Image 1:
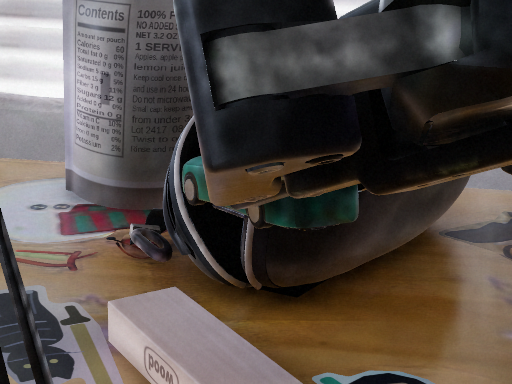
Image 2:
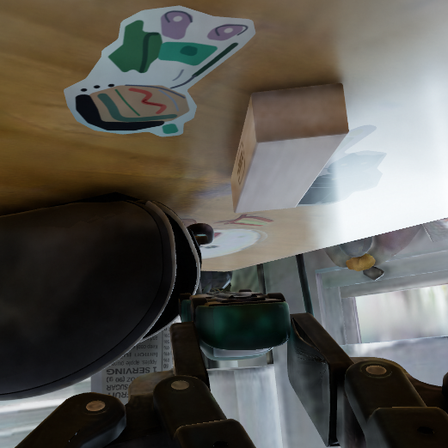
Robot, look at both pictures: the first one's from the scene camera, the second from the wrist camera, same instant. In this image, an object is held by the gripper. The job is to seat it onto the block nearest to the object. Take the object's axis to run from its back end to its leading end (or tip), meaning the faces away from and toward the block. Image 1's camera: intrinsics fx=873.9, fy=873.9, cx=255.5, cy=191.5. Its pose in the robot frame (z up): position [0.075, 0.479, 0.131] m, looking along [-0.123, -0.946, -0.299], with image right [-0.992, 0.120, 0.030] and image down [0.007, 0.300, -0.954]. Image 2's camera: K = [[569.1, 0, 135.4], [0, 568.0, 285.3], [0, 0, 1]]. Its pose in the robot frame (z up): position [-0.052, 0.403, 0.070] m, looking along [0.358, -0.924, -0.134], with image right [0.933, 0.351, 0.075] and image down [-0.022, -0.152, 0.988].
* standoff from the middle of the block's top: 35.2 mm
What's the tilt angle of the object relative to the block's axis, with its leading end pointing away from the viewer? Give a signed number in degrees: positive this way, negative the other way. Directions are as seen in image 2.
-8
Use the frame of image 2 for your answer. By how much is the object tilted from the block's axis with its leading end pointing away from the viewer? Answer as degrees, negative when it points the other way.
-8
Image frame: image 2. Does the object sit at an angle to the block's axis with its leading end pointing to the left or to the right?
right
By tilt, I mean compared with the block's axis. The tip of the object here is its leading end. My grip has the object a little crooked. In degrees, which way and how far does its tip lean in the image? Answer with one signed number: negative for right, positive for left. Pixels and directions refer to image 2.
-2°
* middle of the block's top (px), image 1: (199, 340)
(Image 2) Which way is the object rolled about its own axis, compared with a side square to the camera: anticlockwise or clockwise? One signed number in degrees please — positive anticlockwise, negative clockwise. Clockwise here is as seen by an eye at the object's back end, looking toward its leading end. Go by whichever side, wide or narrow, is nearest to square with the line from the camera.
-9
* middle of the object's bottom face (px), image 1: (263, 212)
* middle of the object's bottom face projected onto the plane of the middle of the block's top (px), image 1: (259, 322)
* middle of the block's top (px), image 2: (280, 181)
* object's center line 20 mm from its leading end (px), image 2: (229, 353)
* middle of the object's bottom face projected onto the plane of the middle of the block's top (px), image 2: (214, 188)
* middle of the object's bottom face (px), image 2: (224, 292)
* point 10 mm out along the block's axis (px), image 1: (199, 308)
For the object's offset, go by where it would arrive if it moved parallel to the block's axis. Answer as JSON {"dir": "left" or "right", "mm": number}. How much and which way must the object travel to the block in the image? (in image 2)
{"dir": "right", "mm": 21.4}
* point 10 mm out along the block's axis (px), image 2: (283, 210)
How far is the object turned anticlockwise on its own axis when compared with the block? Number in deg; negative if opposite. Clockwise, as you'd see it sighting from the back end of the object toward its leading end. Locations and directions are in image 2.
-5
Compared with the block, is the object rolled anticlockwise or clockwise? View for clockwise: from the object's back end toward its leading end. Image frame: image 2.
clockwise
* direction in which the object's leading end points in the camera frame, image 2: [-0.07, -1.00, -0.01]
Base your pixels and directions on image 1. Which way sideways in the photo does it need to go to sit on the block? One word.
left
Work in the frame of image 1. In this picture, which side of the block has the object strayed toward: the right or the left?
It has strayed toward the right.
